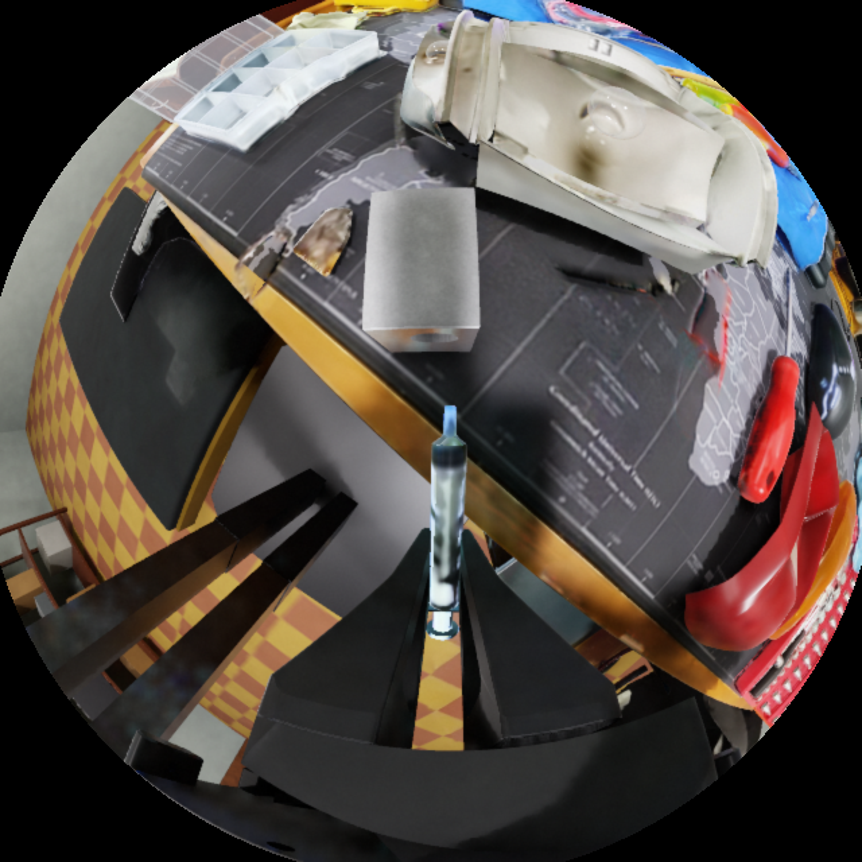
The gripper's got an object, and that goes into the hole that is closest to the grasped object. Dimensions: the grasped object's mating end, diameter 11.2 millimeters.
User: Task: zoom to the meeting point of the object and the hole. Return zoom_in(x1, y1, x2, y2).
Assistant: zoom_in(270, 270, 550, 550)
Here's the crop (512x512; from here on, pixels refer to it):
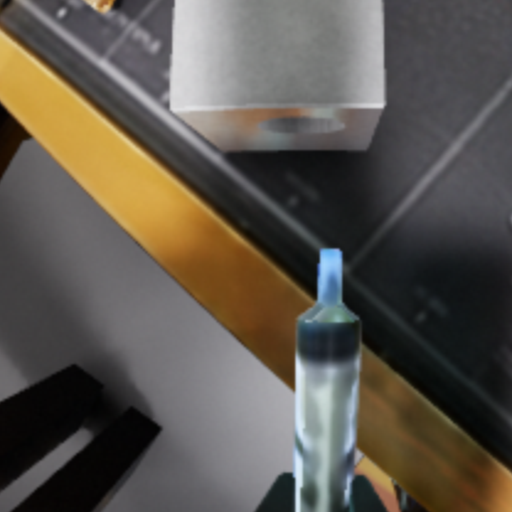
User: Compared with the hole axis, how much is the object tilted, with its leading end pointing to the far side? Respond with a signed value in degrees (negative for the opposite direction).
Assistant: 0
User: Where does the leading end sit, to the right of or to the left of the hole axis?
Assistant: Right
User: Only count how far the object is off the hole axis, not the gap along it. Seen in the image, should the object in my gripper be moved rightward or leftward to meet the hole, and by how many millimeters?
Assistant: Leftward, 5 mm
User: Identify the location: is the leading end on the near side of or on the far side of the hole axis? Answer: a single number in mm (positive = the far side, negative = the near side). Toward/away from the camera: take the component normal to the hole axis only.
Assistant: 0
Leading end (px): (330,248)
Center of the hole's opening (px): (301,125)
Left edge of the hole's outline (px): (257,126)
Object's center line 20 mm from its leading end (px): (327,363)
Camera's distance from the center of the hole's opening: 10.0 cm
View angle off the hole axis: 78°
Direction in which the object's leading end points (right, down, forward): [0.02, -0.99, -0.10]
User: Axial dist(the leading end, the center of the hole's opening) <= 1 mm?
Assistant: No
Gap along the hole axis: 21 mm
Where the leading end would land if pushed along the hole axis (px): (331,125)
